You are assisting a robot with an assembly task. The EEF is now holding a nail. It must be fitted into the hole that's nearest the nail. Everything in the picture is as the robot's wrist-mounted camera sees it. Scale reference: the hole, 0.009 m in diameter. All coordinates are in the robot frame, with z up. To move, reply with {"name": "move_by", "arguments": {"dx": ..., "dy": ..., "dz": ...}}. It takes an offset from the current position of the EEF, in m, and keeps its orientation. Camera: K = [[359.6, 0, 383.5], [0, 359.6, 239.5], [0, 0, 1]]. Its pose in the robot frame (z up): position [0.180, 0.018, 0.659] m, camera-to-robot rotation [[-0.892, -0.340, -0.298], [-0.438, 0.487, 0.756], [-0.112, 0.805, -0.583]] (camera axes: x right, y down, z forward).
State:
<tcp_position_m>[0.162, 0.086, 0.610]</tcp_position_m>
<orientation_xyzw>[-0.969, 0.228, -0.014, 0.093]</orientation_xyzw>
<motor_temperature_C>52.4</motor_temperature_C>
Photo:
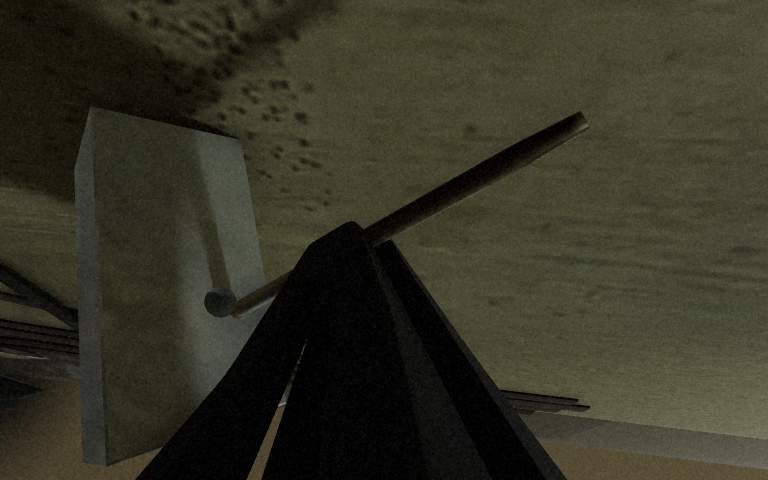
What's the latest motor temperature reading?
52.4 C
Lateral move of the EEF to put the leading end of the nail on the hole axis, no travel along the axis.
{"name": "move_by", "arguments": {"dx": 0.004, "dy": -0.001, "dz": -0.002}}
